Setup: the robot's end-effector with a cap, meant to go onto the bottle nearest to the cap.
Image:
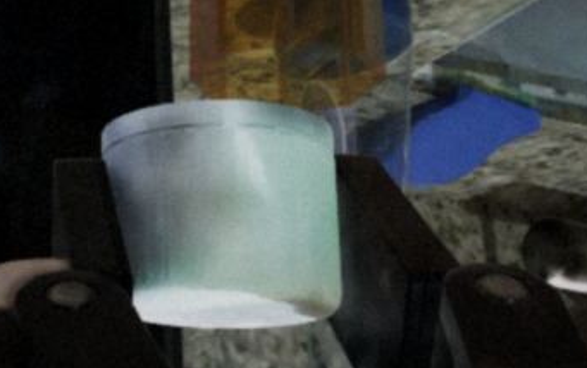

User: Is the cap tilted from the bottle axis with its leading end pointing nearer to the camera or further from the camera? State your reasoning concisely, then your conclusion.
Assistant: If it were straight, the cap would be seen about 69° from end-on
It's seen about 72° from end-on
Its tail end leans 72 - 69 = 3° further from the camera, so its leading end points nearer to the camera
Answer: nearer

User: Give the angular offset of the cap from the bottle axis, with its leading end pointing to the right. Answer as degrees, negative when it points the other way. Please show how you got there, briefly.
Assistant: Leading end at (214, 135)
20 mm back along its center line: (216, 277)
If it were straight, that would be at (214, 275)
The difference has a component of 1.6 px to the right
At about 7.61 px/mm, that's 1.6 / 7.61 = 0.2 mm
Its tail end leans asin(0.2 / 20) = 1° that way, so its leading end points to the left
Answer: -1
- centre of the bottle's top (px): (286, 80)
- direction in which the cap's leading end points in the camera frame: [0.05, -0.94, 0.33]
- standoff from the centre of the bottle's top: 8.2 mm
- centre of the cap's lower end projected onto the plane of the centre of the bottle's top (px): (214, 81)
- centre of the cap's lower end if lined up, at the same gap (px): (287, 134)
